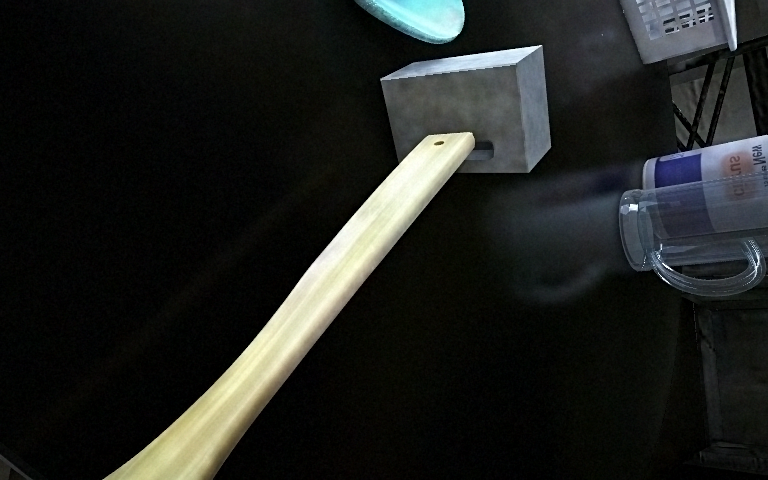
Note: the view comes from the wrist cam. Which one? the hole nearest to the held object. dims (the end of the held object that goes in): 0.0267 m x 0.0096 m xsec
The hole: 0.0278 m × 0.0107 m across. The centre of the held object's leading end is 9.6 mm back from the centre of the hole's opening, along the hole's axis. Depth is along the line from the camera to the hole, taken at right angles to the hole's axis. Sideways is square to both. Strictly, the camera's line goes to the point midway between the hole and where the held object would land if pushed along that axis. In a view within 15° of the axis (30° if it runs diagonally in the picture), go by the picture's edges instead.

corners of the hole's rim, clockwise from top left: [443, 141], [492, 139], [495, 159], [446, 160]
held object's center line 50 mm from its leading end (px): [408, 191]
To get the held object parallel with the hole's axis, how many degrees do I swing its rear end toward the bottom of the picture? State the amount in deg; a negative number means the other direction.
-6.9
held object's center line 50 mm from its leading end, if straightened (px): [400, 180]
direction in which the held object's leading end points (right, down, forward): [0.46, -0.57, 0.68]
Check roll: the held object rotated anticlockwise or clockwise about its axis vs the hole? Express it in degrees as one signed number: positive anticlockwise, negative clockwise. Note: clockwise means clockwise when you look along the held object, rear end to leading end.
0.6
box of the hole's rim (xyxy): [443, 139, 495, 160]
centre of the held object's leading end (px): [451, 140]
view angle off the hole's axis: 32.3 degrees
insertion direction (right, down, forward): [0.53, -0.48, 0.70]
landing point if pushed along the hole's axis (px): [459, 133]
